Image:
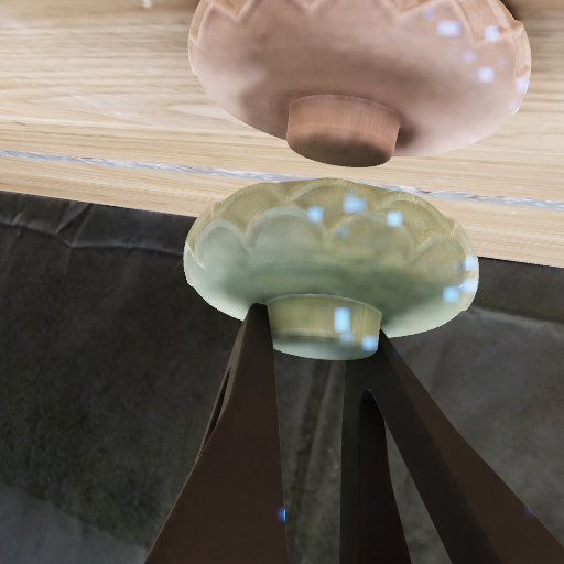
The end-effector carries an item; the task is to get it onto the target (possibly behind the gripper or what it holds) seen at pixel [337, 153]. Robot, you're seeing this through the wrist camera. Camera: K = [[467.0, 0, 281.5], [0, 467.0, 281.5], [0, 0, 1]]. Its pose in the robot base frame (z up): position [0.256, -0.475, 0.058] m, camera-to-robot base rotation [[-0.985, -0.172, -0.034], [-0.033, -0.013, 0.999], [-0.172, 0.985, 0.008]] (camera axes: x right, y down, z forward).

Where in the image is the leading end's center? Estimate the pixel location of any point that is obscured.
(328,243)

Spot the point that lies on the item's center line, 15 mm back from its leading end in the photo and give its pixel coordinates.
(323,301)

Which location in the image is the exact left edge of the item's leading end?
(202,231)

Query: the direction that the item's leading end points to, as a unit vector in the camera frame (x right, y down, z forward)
[0.11, -0.93, 0.34]

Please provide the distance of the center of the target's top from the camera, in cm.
11.7 cm

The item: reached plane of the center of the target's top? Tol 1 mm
no

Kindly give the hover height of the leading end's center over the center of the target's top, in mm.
21.5 mm

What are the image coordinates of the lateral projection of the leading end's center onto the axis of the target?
(322,241)

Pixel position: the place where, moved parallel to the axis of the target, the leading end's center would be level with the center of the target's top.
(344,157)

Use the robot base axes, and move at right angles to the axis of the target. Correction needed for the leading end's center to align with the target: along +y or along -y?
-y

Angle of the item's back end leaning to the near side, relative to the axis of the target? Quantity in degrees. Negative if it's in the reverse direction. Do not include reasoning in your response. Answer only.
20

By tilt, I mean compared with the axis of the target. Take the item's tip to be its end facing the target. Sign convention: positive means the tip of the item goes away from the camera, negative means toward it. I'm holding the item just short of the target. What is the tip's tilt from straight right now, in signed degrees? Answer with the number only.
20

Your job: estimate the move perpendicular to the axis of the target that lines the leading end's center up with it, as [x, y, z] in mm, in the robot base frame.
[1.9, -2.1, 0.0]

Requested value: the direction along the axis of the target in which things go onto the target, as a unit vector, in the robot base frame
[0.00, 0.00, -1.00]

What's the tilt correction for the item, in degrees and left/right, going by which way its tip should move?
4° right

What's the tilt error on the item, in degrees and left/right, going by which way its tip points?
4° left

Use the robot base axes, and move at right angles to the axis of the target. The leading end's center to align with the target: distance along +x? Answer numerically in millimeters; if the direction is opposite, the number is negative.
1.9

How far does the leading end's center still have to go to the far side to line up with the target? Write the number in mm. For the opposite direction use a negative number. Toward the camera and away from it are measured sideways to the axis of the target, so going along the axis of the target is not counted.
-2.3

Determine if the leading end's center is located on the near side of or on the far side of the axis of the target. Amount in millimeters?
far side, 2.3 mm

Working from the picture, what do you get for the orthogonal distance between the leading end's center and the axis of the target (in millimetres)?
2.8 mm
